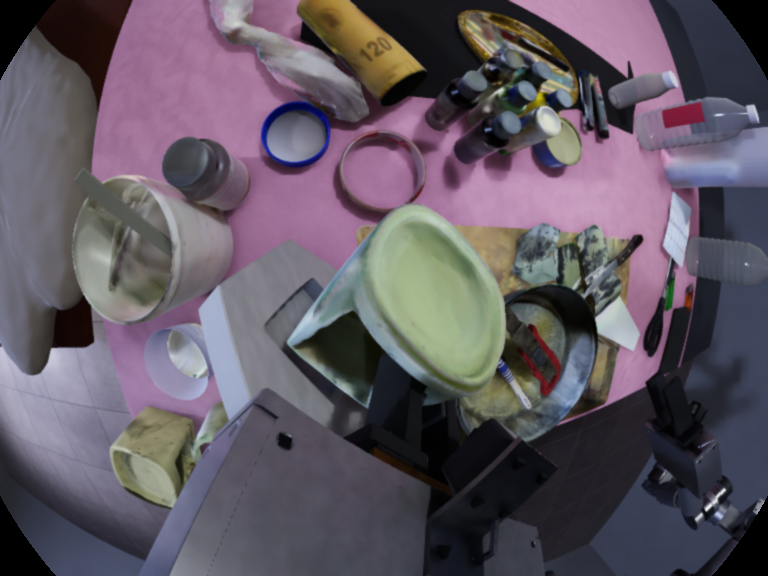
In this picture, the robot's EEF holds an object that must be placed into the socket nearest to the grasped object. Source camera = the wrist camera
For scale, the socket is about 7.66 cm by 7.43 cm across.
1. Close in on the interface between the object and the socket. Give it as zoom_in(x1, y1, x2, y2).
zoom_in(140, 176, 540, 576)
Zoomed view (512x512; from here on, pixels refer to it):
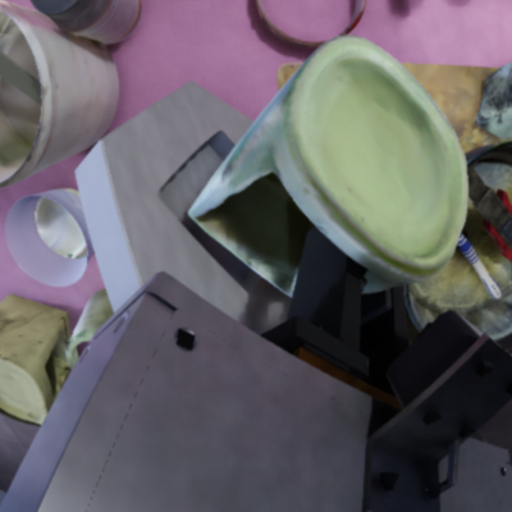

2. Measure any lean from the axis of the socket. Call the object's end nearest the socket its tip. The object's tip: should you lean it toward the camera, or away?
toward

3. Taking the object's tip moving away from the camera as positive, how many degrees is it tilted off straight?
17°
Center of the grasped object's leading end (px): [272, 208]
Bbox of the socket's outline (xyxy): [152, 127, 294, 296]

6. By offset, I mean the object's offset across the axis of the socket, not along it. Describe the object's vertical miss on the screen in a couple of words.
Too far down

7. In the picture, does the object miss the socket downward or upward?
It misses downward in the picture.

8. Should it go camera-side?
No.

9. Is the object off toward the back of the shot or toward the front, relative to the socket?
Toward the front

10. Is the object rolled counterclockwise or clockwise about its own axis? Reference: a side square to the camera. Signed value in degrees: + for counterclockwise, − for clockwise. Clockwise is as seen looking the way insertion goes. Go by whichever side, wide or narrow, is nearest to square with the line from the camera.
27
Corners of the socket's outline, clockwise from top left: [152, 190], [221, 127], [294, 215], [251, 296]
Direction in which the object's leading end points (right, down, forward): [-0.58, 0.37, 0.72]

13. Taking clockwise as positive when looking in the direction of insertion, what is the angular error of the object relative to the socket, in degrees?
-5°
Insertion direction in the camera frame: [-0.76, 0.44, 0.49]
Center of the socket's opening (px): [233, 205]
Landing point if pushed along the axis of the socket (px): [234, 227]
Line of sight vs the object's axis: 34°
